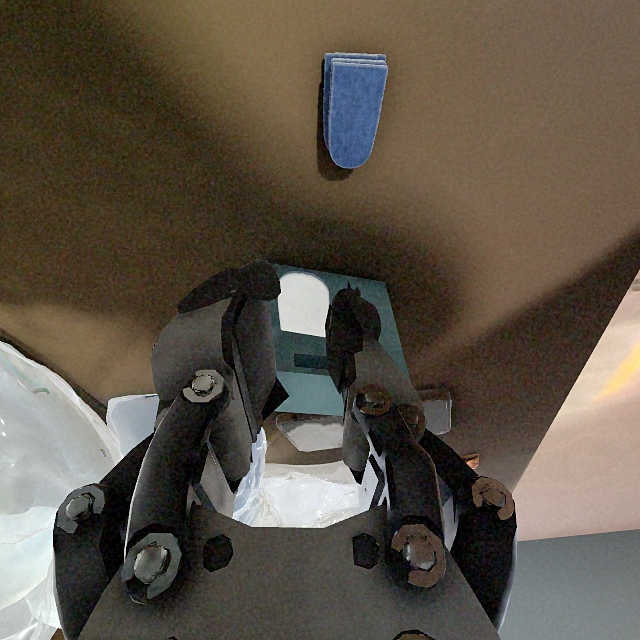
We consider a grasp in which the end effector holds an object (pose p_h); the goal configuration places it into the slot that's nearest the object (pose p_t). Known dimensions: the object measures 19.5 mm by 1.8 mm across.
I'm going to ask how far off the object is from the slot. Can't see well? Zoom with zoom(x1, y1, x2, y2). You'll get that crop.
zoom(190, 250, 370, 430)
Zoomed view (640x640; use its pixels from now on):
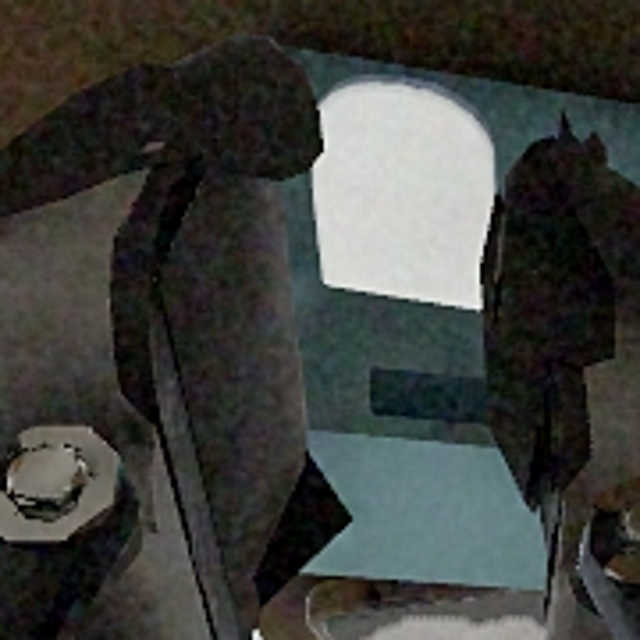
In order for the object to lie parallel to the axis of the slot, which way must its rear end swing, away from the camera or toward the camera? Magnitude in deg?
13° away
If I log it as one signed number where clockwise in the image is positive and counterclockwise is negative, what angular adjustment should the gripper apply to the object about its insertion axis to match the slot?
-12°
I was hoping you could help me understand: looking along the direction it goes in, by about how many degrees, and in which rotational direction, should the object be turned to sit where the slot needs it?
12° counterclockwise
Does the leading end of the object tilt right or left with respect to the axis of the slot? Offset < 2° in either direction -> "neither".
right
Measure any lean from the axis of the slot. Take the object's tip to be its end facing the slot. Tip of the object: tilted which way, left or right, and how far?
10° to the right
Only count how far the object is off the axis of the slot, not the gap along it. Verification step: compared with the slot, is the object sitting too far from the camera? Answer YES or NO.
NO
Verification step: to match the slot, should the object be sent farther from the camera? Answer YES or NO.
YES
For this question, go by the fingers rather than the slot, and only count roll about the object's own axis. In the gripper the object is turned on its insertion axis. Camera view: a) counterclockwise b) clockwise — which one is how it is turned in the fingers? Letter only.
b
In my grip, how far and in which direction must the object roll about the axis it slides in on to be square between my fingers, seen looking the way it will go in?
11° counterclockwise
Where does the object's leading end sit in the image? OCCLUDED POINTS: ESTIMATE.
[407, 292]
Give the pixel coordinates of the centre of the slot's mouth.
[463, 399]
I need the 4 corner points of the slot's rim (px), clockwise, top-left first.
[369, 366], [550, 386], [556, 432], [370, 413]
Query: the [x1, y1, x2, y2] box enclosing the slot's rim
[369, 366, 556, 432]
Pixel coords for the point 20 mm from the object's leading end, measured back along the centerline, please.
[404, 191]
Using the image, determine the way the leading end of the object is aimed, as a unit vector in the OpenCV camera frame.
[-0.02, 0.54, 0.84]
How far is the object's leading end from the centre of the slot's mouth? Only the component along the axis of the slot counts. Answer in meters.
0.024 m
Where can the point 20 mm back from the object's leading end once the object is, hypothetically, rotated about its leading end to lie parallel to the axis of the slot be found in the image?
[451, 172]
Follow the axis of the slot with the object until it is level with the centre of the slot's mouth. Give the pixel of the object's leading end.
[364, 410]
